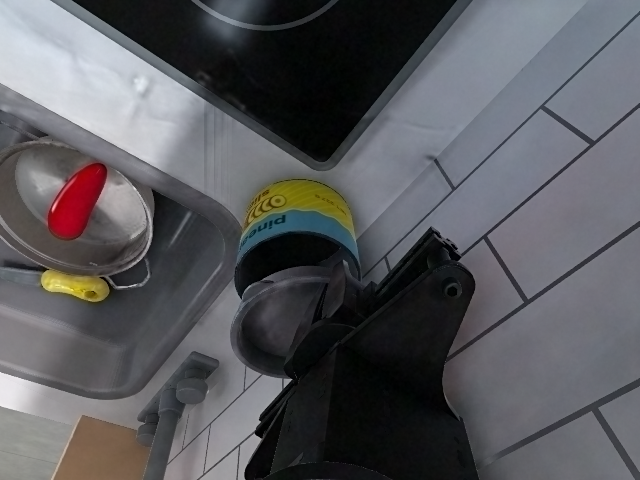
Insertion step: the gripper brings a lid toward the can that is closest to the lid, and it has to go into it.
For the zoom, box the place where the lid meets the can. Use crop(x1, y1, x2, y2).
crop(210, 190, 400, 380)
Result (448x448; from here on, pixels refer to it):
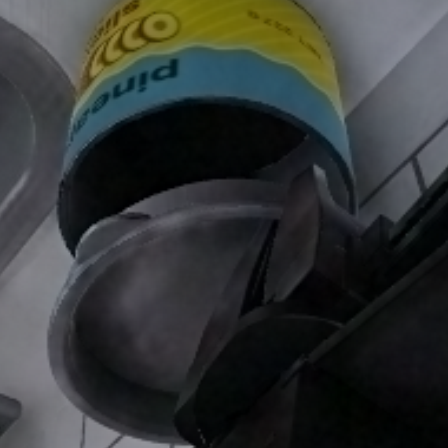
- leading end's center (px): [213, 293]
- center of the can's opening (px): [208, 217]
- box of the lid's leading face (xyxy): [64, 177, 356, 390]
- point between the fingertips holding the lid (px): [330, 226]
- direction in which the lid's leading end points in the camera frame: [-0.19, -0.57, 0.80]

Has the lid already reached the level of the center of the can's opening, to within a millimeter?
no
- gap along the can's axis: 0.0188 m
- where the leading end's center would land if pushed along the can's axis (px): [213, 228]

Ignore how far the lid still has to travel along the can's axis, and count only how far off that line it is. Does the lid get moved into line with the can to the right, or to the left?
left

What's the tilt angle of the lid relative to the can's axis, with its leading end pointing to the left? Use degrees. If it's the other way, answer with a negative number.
8.5

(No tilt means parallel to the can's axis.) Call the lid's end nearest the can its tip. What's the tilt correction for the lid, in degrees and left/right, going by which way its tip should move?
8.5° right

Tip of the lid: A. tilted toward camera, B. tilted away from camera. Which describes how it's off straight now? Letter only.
B

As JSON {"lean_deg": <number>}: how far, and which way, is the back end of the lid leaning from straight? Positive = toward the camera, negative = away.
{"lean_deg": 1.8}

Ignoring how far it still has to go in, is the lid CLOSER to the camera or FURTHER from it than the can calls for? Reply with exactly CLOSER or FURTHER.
FURTHER
